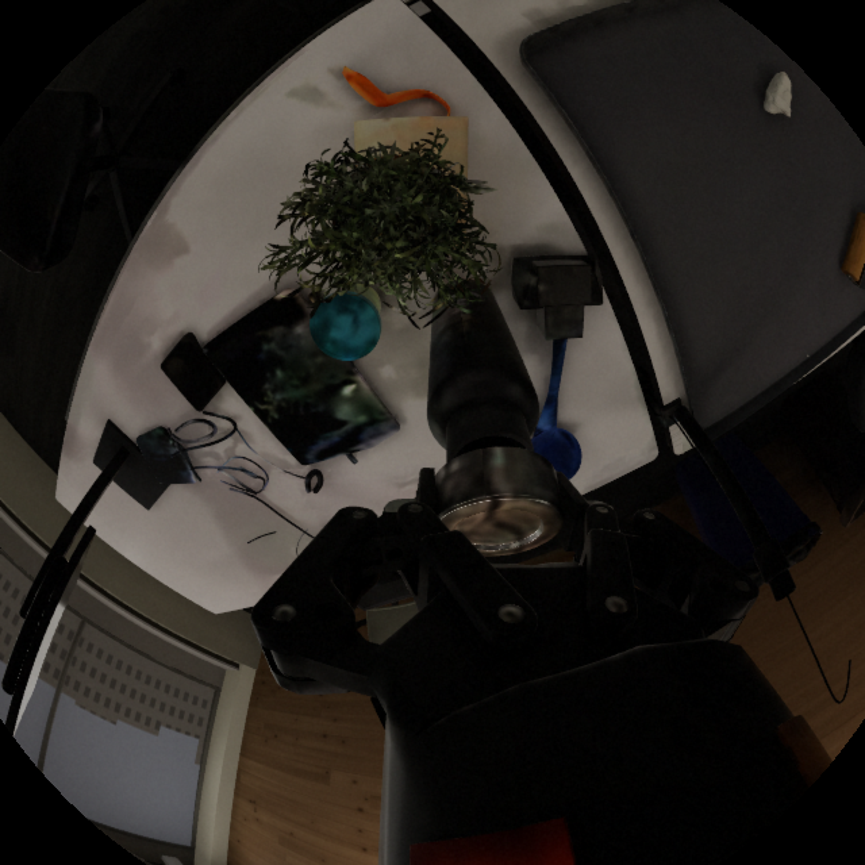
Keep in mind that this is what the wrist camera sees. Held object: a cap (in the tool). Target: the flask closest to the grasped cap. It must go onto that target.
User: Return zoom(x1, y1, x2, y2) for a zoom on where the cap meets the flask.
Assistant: zoom(390, 350, 660, 620)
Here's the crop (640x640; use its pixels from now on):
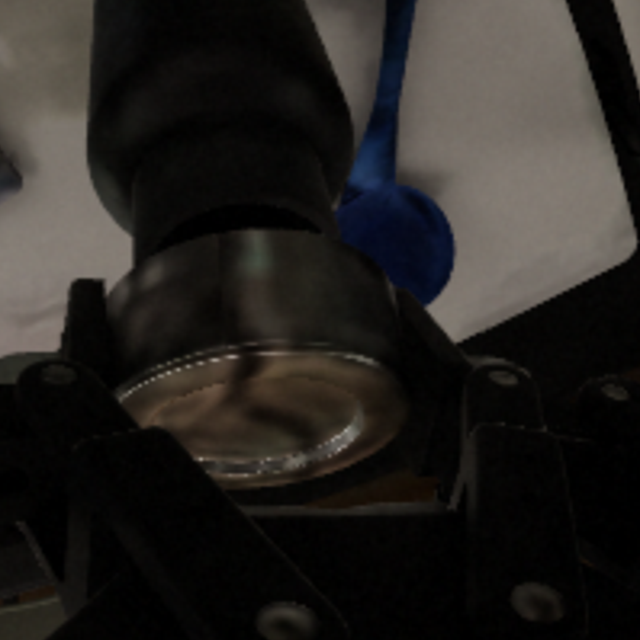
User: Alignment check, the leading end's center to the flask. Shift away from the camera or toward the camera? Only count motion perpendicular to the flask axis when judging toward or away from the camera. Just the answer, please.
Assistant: Away
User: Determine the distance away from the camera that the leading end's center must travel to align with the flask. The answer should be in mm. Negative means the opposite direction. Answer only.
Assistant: 14.4
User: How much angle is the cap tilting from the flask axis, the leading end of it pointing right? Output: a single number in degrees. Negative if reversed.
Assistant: 3
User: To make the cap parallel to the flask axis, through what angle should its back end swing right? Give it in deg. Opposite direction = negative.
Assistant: 3
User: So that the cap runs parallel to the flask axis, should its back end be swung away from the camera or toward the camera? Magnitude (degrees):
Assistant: Toward, 9°
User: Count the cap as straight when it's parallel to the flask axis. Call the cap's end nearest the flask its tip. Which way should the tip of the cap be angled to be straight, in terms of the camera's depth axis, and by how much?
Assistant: Away from the camera, 9°
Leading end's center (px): (247, 320)
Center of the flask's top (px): (240, 276)
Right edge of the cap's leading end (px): (393, 301)
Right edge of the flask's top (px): (347, 259)
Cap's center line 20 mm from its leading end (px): (256, 414)
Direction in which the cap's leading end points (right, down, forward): [0.02, -0.74, 0.67]
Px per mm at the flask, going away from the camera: 3.2
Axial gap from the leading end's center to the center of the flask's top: 26.4 mm
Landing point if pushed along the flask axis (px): (233, 229)
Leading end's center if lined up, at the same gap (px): (254, 367)
